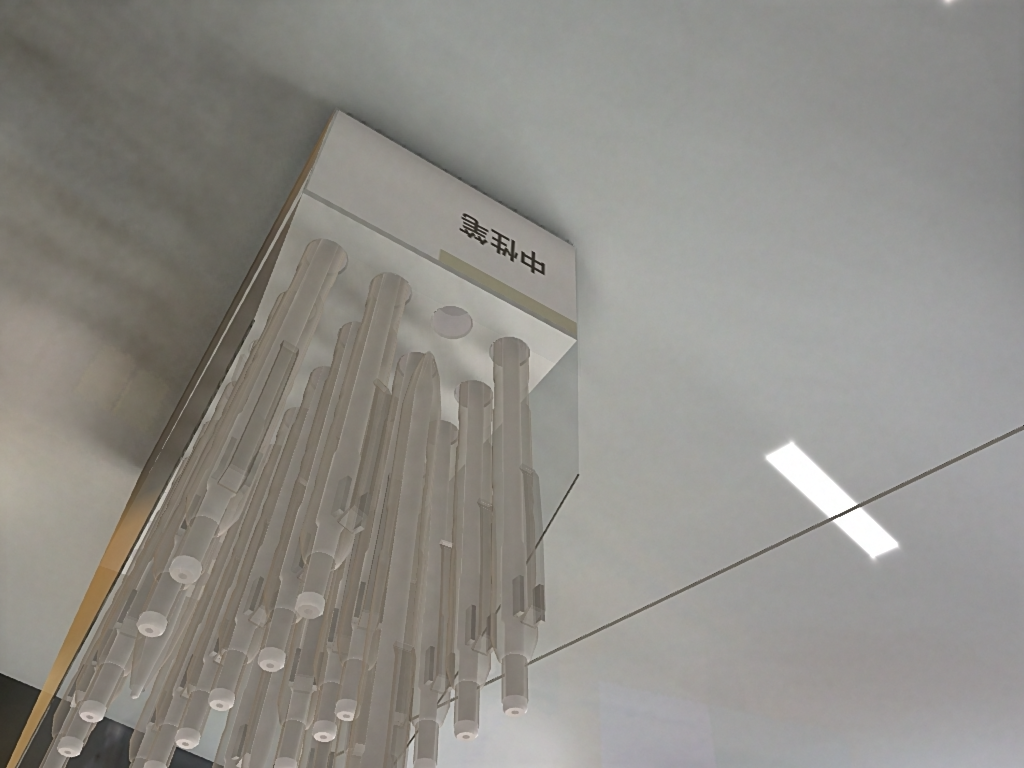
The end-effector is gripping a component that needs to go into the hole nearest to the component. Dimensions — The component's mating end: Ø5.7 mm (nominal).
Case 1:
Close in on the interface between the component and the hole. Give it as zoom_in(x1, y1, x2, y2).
zoom_in(360, 240, 550, 430)
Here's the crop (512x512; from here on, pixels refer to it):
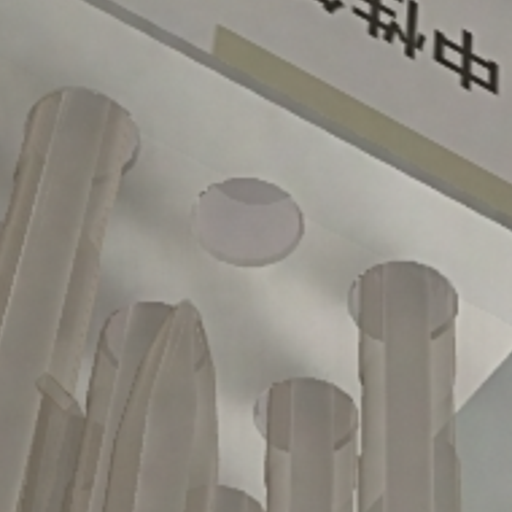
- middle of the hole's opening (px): [246, 222]
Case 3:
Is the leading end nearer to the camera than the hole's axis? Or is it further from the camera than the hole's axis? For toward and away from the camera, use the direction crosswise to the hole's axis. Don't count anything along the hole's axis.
further
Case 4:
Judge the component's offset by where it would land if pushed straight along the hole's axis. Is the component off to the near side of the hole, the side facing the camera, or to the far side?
far
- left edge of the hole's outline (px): [194, 214]
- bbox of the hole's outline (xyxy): [195, 181, 298, 263]
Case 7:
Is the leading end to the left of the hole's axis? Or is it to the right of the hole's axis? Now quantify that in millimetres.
left, 4.4 mm
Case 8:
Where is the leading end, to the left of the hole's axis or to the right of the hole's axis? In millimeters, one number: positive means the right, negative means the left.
-4.4
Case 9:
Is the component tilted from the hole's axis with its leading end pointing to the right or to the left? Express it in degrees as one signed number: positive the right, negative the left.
-1
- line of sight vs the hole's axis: 38°
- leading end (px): [186, 300]
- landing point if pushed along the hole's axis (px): [195, 243]
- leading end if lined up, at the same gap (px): [238, 279]
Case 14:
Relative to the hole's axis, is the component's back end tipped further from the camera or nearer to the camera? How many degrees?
0°
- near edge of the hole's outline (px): [253, 181]
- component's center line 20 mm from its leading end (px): [166, 452]
